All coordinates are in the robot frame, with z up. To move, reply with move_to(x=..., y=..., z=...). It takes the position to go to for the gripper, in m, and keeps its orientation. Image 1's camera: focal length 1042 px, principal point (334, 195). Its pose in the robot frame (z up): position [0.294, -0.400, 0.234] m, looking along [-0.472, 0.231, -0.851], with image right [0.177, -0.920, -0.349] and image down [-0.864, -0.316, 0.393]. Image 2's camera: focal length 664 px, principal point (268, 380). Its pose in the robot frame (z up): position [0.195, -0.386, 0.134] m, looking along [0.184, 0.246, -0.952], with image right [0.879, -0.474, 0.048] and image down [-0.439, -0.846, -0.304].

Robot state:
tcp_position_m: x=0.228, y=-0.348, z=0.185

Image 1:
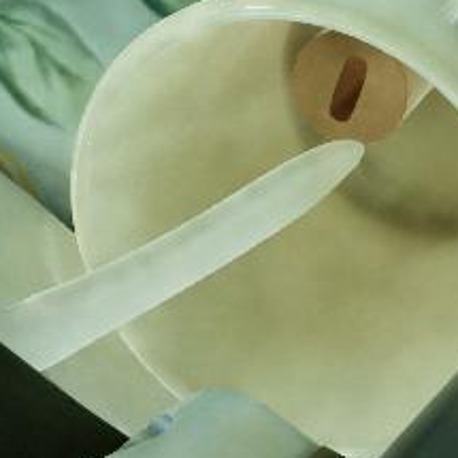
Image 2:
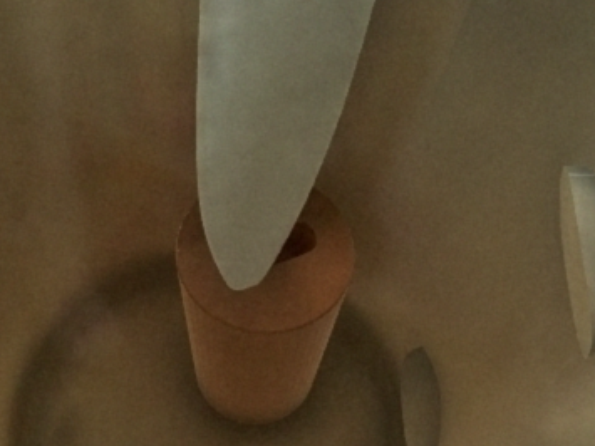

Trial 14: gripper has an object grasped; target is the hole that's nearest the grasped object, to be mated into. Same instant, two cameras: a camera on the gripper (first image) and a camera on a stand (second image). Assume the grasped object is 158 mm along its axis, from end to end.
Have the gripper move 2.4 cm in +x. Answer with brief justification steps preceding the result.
Now at x=0.228, y=-0.348, z=0.185
Move by x=0.024, y=0.000, z=0.000
x: 0.228 + 0.024 = 0.252
y: -0.348 + 0.000 = -0.348
z: 0.185 + 0.000 = 0.185
Answer: move_to(x=0.252, y=-0.348, z=0.185)
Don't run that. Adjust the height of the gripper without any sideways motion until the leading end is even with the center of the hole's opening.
move_to(x=0.228, y=-0.348, z=0.176)
